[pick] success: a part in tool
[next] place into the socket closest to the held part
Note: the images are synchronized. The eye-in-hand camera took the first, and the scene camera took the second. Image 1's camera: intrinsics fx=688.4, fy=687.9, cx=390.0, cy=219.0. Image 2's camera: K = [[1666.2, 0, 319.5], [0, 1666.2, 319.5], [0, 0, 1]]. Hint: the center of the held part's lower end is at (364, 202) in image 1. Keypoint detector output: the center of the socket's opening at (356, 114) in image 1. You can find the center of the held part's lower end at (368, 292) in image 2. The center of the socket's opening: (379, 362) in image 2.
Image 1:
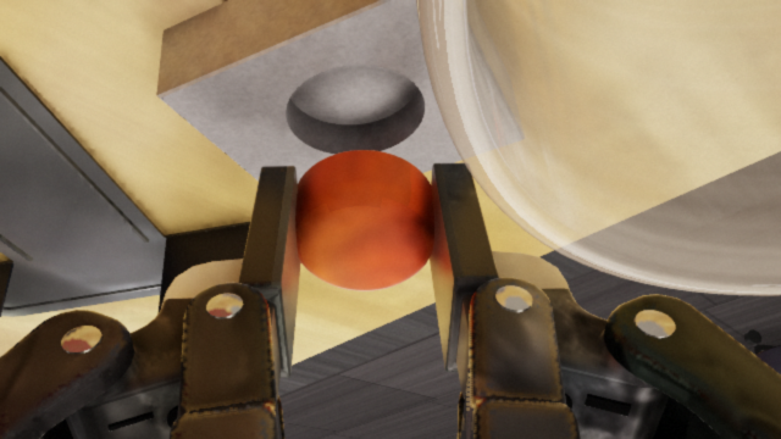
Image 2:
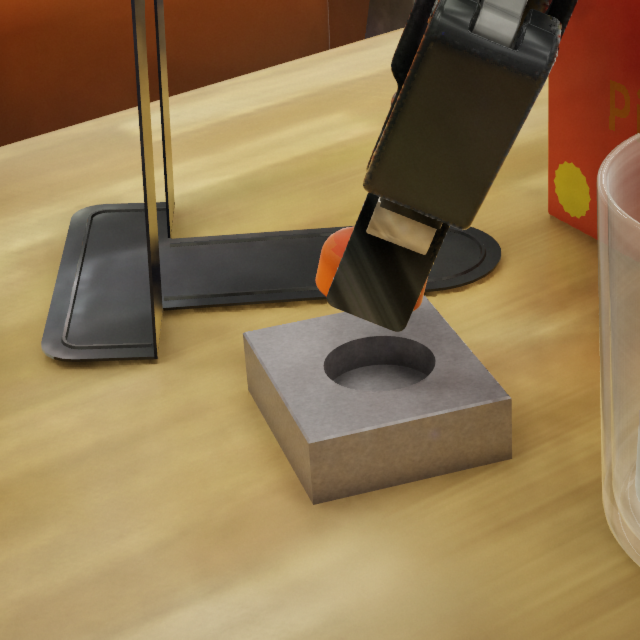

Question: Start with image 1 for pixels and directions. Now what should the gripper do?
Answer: Swing the part's tail end 4 deg right and 14 deg farther from the camera, pivoting on its leading end. Shift the part 2.0 mm closer to the camera. Then guide it straight in.
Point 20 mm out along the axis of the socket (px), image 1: (362, 188)
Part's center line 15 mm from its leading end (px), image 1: (363, 255)
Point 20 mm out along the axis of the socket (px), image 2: (376, 299)
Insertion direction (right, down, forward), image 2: [0.06, 0.88, 0.47]
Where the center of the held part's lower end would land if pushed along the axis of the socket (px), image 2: (372, 363)
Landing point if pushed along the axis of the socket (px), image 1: (357, 119)

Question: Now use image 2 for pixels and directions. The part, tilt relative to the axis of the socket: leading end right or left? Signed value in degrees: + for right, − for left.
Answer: -14
